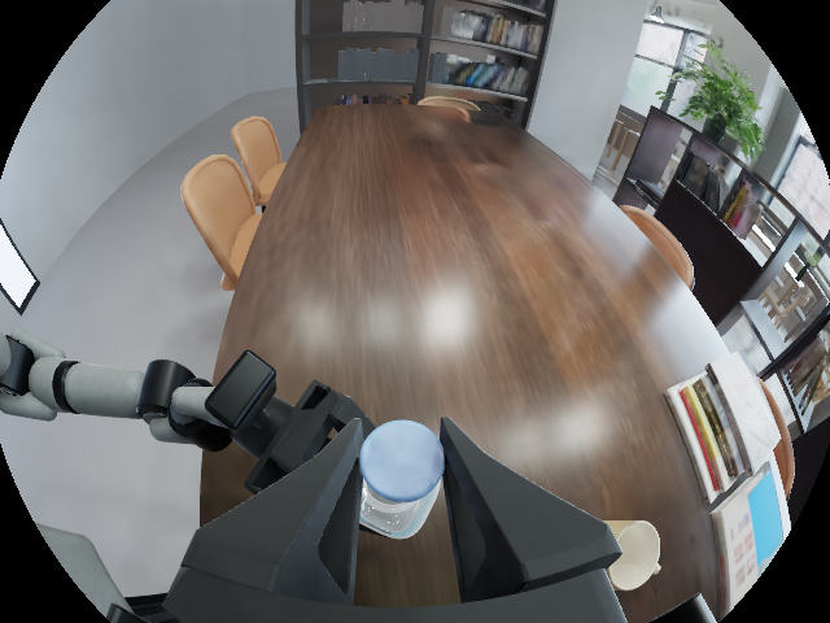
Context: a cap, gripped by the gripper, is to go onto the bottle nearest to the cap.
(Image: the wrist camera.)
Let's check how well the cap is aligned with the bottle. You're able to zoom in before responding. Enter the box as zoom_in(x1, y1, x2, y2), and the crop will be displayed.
zoom_in(330, 410, 460, 540)
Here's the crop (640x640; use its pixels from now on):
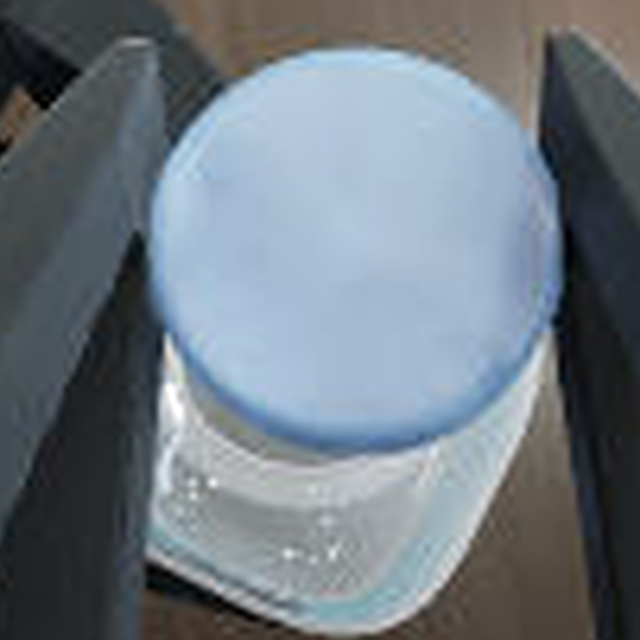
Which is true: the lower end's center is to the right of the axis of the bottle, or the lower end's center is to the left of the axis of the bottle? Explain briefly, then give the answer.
Lower end at (358, 274), bottle at (306, 337)
Gap along the axis ≈ 20.2 mm
Pushed straight on, it lands at (347, 311)
Its miss has a component of 41.1 px right
Scale that way ≈ 10.74 px/mm
Offset = 41.1 / 10.74 = 3.8 mm
=> right
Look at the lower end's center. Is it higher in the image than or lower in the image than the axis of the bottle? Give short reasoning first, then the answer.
Lower end at (358, 274), bottle at (306, 337)
Gap along the axis ≈ 20.2 mm
Pushed straight on, it lands at (347, 311)
Its miss has a component of 27.0 px toward the top of the picture
Scale that way ≈ 10.21 px/mm
Offset = 27.0 / 10.21 = 2.6 mm
=> higher
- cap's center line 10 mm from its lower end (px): (356, 253)
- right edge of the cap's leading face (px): (547, 274)
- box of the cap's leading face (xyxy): [170, 99, 546, 457]
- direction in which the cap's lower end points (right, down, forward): [-0.02, 0.63, 0.78]
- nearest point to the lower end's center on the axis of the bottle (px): (310, 304)
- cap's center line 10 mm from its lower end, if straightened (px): (365, 251)
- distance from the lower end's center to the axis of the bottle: 4.7 mm
